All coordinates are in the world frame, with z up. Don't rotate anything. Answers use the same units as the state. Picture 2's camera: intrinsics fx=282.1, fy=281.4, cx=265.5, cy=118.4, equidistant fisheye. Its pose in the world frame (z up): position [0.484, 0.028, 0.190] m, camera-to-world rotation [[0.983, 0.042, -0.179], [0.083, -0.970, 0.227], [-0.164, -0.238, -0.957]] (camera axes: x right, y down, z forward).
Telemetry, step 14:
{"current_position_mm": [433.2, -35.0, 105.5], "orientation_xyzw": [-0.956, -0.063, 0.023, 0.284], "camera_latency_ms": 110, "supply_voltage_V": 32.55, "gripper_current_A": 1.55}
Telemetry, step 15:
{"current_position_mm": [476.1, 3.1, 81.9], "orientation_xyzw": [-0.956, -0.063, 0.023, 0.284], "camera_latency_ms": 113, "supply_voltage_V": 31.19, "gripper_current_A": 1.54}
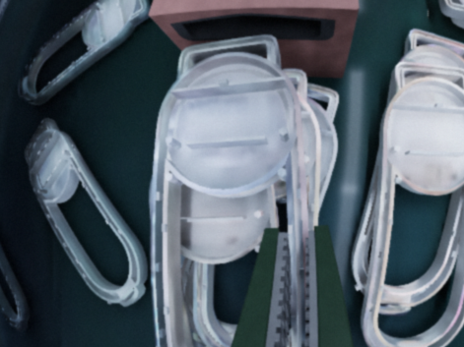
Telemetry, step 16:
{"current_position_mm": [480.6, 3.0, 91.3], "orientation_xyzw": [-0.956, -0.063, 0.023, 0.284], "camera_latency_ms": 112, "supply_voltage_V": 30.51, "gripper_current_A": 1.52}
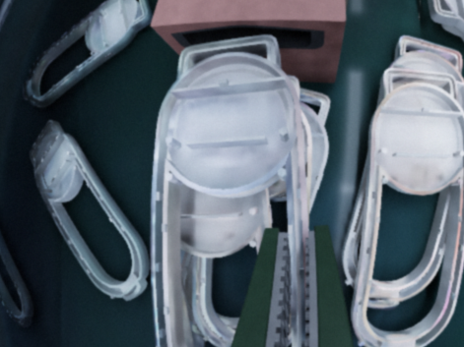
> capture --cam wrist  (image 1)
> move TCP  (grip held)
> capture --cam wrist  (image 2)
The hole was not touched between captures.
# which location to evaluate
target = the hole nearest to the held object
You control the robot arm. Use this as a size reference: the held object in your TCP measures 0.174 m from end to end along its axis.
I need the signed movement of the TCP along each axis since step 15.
[4.5, -0.1, 9.4]
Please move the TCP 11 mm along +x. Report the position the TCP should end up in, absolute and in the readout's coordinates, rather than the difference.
[491.6, 3.0, 91.3]
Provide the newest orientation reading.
[-0.956, -0.063, 0.023, 0.284]
